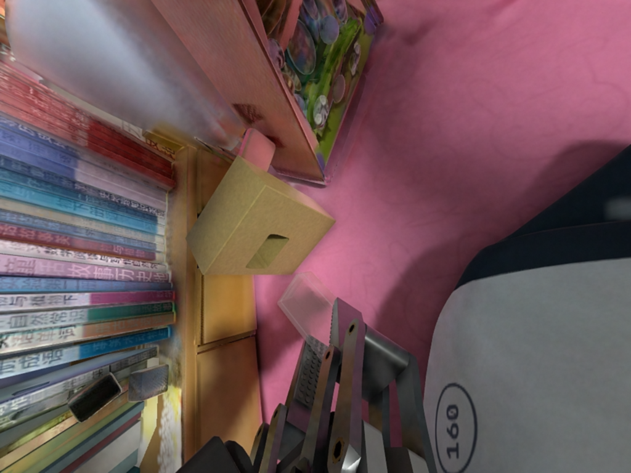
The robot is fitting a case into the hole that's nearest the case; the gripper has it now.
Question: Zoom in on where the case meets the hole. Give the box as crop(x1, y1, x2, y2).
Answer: crop(190, 230, 360, 400)
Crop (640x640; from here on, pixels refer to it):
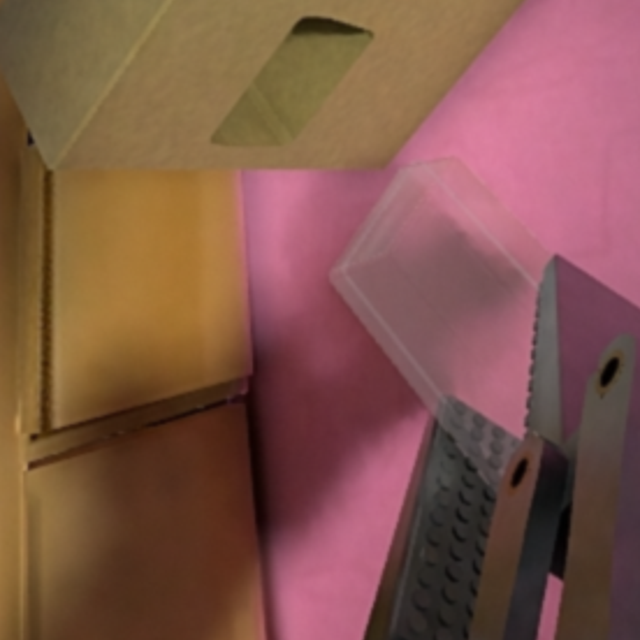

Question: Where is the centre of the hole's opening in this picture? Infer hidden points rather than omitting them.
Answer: [295, 86]

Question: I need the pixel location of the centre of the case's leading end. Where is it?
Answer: [389, 210]

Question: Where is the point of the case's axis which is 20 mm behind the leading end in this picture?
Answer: [443, 272]

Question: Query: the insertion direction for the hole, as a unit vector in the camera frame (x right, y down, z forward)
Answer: [-0.60, -0.64, 0.48]

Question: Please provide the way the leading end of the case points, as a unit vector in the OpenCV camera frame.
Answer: [-0.66, -0.61, 0.44]

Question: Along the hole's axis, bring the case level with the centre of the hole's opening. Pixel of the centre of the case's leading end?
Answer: [318, 113]

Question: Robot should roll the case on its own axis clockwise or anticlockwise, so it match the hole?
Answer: clockwise

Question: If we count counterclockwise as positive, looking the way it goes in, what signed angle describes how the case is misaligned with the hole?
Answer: 6°

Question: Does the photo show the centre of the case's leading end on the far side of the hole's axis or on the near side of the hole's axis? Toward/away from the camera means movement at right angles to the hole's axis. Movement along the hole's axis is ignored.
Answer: far side

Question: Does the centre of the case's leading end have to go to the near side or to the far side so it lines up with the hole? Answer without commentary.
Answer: near side

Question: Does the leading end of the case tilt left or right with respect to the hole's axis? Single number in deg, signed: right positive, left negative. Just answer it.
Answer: -4

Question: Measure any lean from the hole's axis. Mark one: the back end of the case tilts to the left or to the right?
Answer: right

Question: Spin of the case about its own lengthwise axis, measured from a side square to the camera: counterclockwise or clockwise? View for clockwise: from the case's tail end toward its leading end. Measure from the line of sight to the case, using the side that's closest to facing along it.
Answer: counterclockwise

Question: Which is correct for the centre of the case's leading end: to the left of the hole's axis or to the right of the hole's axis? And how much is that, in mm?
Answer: 0.7 mm right
